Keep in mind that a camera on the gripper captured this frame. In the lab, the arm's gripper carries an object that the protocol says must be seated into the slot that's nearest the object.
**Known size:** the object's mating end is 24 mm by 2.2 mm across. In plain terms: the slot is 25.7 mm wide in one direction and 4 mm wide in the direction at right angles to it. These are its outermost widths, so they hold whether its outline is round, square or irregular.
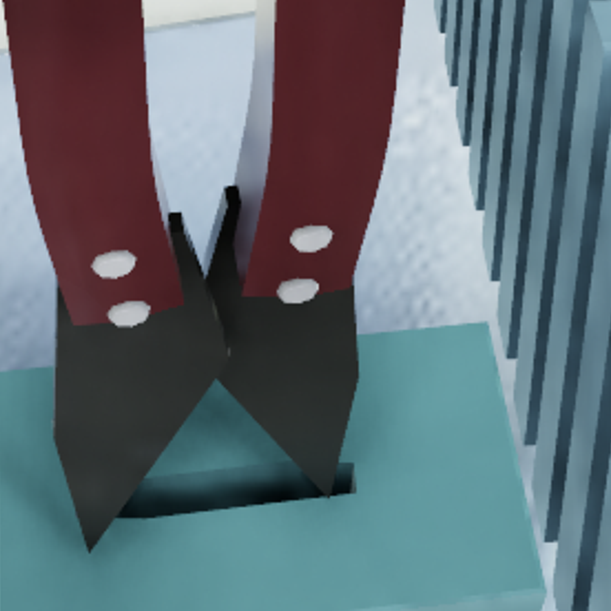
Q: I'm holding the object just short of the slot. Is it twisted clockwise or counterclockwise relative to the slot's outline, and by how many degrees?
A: Counterclockwise, 7 degrees.

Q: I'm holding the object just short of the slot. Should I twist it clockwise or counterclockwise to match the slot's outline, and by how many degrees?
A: Clockwise, 7 degrees.

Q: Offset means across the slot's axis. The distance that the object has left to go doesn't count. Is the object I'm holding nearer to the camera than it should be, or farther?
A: It's nearer than it should be.

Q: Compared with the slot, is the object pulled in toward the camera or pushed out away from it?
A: Pulled in

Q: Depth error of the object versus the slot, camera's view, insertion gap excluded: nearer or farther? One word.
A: nearer

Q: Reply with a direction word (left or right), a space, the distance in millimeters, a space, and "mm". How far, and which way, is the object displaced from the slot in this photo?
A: left 0.7 mm

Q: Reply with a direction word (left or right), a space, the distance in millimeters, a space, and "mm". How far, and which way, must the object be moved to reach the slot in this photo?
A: right 0.7 mm

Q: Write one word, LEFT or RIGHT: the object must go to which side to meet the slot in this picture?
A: RIGHT
